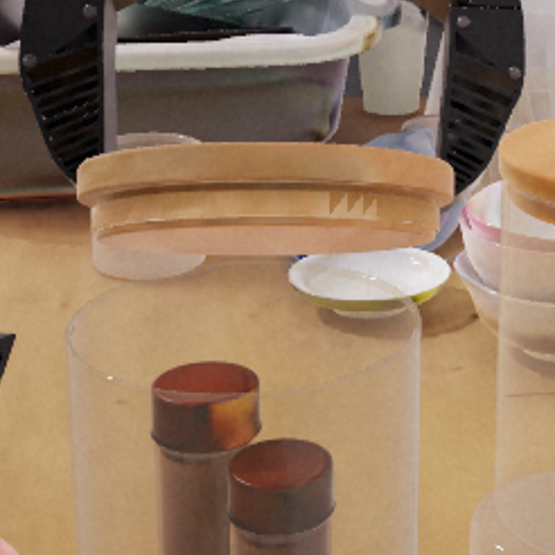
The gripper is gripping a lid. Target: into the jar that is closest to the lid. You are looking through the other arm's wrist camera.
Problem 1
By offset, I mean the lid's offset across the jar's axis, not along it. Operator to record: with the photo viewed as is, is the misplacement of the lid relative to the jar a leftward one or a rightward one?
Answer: Rightward
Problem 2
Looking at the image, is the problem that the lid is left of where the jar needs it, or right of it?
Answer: It's right of it.
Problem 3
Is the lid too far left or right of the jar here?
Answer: right
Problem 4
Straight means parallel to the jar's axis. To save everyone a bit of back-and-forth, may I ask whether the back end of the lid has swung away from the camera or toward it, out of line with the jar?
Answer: Away
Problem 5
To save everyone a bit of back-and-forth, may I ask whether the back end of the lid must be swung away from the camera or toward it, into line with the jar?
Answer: Toward
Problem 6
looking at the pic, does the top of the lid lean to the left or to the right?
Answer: right
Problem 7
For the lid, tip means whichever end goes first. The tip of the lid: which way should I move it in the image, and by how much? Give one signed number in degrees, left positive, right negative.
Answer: -2°
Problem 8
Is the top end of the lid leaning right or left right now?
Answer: Right
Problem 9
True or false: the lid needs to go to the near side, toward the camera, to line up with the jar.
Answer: False
